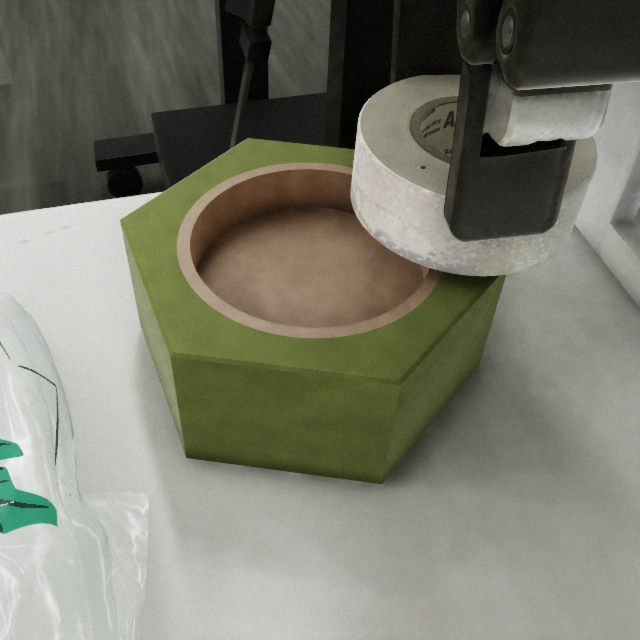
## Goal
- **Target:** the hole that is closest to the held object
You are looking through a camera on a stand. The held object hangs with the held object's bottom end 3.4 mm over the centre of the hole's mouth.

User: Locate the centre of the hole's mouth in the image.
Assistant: (311, 239)
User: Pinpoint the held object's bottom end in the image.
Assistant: (460, 201)
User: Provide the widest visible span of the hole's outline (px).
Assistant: 242 px
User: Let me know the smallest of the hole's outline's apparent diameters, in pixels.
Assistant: 157 px
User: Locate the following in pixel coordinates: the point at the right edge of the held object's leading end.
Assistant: (571, 217)
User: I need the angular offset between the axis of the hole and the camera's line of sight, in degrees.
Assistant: 50°
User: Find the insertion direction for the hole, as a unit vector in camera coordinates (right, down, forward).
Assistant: [-0.04, 0.69, 0.72]
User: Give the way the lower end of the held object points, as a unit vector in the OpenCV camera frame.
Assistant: [-0.06, 0.69, 0.72]
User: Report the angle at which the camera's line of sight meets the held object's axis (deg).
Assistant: 54°
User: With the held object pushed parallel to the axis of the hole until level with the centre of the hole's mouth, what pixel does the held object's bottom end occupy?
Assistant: (458, 213)
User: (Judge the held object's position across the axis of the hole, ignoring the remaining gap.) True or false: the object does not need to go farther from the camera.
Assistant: True
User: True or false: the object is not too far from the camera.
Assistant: False
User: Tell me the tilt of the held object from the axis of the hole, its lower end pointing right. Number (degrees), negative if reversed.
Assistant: -1
